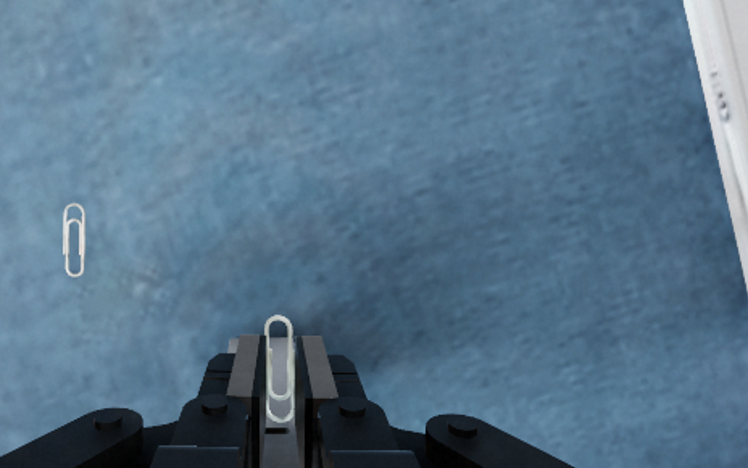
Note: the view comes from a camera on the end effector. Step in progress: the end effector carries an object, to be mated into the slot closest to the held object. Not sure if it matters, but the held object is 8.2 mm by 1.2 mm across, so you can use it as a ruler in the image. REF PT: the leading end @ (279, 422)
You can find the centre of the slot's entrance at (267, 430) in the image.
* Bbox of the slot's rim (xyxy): [247, 428, 286, 433]
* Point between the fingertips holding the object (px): (280, 383)
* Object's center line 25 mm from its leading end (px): (280, 329)
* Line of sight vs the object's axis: 63 deg
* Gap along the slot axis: 2.4 mm
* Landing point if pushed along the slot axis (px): (279, 430)
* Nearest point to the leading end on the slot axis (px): (267, 422)
